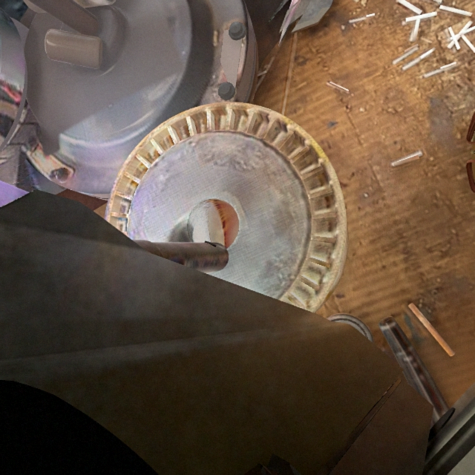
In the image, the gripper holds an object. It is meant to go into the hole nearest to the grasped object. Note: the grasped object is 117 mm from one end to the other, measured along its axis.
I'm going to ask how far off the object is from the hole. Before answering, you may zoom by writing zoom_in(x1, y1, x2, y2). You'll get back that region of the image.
zoom_in(120, 150, 350, 380)
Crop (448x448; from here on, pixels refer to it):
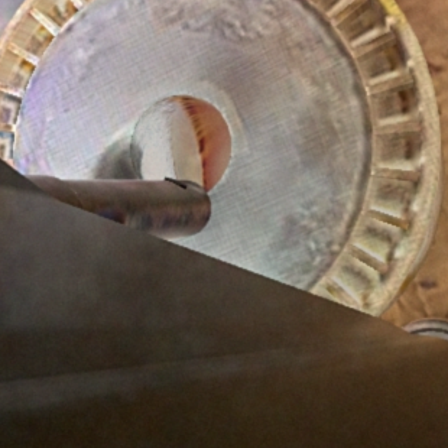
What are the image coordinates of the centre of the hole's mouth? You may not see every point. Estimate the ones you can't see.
(180, 147)
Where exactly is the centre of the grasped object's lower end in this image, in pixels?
(185, 208)
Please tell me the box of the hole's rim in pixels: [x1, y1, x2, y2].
[130, 94, 231, 201]
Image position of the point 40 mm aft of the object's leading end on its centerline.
(117, 214)
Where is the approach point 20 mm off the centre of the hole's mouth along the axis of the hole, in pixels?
(149, 136)
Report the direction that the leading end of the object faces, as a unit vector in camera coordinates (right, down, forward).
[0.28, 0.01, 0.96]
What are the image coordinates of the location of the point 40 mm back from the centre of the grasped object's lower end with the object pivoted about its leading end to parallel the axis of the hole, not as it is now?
(114, 197)
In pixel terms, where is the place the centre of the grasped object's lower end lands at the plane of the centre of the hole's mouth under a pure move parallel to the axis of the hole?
(189, 208)
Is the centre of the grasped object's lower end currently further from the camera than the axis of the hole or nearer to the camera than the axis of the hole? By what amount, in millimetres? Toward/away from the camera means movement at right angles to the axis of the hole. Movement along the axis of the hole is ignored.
Nearer, 7 mm
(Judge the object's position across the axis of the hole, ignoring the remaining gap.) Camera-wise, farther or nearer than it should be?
Nearer
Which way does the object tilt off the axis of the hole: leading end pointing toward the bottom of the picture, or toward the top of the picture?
Up
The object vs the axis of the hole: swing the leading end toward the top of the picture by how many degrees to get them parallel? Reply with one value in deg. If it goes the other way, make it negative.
-5
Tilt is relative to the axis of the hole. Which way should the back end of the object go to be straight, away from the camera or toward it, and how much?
Away from the camera, 2 degrees.
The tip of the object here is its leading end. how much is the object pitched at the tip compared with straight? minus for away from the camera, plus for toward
-2°
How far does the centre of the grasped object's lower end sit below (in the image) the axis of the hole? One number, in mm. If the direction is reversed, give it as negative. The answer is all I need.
+14
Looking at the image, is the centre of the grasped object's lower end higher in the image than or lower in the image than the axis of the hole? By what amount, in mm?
Lower, 14 mm
